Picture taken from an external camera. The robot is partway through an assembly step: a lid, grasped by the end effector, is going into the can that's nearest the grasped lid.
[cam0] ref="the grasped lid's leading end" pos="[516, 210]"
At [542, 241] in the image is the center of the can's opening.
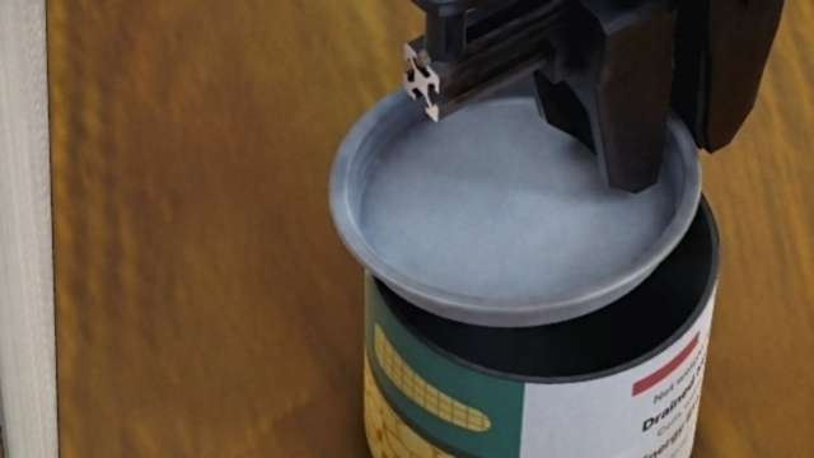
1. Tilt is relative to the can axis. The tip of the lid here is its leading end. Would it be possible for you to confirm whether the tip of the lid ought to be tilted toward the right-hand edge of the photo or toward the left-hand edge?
It ought to be tilted toward the left-hand edge.

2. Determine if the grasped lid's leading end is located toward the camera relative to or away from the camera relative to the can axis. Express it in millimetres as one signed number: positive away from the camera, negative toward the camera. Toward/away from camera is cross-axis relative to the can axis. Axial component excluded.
+1.6

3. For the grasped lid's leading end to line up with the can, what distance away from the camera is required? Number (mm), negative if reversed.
-1.6

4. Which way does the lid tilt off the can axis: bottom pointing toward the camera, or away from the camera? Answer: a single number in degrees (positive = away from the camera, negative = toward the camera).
-5.3

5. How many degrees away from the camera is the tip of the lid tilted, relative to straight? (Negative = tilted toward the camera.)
-5.3°

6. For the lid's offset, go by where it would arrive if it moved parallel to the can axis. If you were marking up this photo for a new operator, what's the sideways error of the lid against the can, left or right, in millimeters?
Left, 5.2 mm

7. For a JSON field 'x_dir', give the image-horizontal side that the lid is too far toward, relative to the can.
left

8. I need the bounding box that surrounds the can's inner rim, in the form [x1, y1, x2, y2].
[375, 117, 710, 375]

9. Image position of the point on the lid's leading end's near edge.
[505, 328]

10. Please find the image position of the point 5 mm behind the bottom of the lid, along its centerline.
[515, 190]

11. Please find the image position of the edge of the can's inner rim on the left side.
[372, 229]

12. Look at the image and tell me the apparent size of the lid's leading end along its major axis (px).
327 px

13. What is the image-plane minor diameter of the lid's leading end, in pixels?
226 px

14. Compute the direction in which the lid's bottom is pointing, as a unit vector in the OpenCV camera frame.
[0.07, 0.71, 0.70]

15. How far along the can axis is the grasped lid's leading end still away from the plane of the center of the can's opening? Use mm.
6.5 mm

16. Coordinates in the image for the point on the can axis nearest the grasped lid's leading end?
[544, 219]

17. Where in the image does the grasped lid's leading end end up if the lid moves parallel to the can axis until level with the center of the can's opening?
[515, 233]
